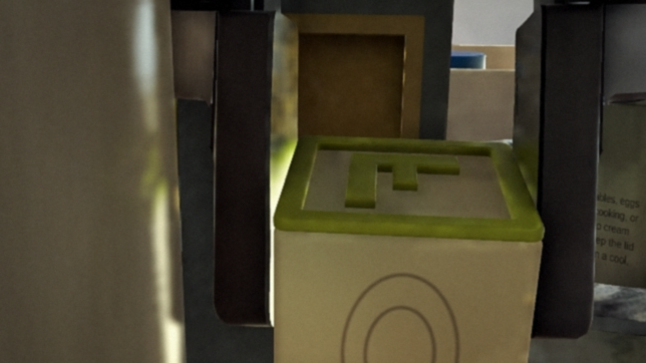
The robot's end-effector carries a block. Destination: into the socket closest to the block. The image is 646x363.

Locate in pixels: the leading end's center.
(397, 240)
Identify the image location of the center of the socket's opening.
(318, 123)
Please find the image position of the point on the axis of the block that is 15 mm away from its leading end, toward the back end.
(397, 290)
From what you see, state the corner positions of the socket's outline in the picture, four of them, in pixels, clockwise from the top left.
(234, 30), (406, 34), (398, 213), (236, 207)
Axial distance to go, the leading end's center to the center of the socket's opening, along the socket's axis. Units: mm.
Can't tell exactly from nearly end-on: probably 20 to 36 mm. A look from the side would settle it.
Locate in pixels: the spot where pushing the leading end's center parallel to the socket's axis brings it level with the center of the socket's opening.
(397, 185)
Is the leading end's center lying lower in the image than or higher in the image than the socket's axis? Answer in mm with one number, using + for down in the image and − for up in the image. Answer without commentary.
+11.1
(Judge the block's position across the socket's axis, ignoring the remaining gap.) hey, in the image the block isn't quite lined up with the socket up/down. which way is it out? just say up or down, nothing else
down
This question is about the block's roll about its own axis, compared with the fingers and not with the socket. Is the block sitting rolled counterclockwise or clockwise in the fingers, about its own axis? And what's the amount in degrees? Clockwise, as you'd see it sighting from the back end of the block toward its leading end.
2° clockwise
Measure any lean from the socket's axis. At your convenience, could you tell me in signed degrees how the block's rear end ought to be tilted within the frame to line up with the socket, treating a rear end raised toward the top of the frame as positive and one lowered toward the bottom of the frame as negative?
+7°
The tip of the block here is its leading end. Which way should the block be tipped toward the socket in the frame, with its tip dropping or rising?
dropping
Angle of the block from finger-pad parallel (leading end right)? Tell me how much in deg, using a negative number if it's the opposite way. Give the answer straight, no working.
-1
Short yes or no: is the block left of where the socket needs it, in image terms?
No
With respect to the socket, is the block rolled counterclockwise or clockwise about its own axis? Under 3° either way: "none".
none
